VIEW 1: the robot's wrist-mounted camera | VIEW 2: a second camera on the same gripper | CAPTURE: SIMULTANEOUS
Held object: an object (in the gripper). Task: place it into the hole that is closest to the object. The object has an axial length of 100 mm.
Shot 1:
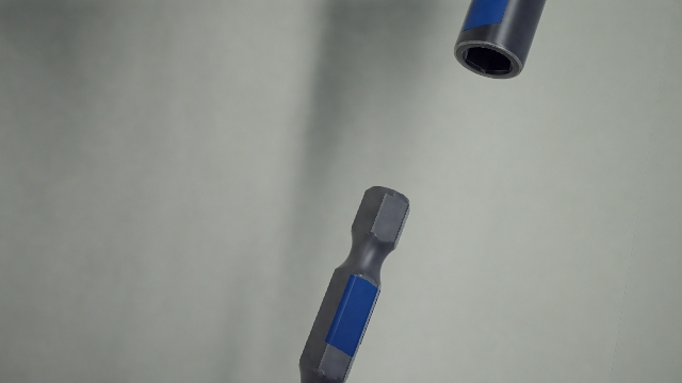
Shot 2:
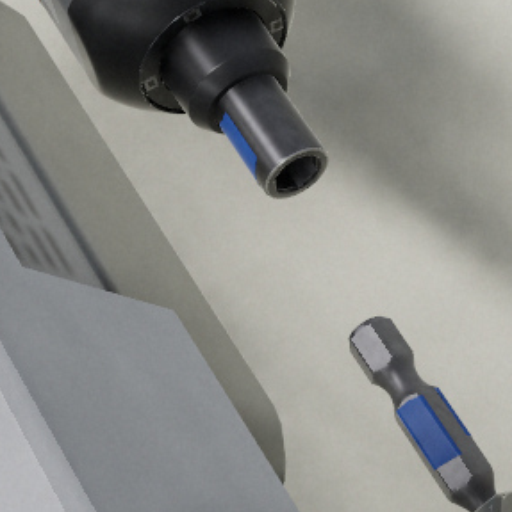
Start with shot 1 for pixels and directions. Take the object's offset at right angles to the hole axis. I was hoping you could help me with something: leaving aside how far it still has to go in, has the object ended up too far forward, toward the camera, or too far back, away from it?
back

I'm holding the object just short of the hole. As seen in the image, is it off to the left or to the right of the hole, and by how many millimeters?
To the left, 6.4 mm
